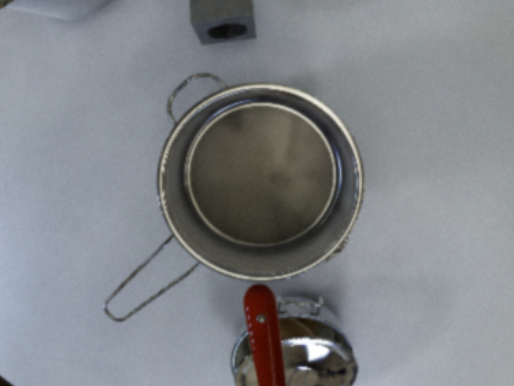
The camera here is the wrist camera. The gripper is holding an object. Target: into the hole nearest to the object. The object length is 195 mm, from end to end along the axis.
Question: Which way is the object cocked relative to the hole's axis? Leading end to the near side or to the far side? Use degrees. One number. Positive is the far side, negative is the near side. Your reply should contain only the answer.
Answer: 4
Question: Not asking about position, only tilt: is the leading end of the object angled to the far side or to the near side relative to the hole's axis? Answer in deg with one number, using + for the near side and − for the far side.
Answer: -4
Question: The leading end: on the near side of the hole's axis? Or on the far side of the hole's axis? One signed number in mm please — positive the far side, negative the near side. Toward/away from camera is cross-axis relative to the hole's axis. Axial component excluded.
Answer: -2.1
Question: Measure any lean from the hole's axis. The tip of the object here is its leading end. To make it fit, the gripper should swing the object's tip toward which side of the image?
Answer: Right
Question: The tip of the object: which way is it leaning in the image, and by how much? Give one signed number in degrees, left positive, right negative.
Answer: 4°
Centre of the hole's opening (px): (227, 31)
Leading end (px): (257, 283)
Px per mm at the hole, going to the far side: 0.8
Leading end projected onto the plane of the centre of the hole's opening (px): (235, 28)
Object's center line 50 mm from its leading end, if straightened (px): (264, 370)
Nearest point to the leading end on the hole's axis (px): (248, 283)
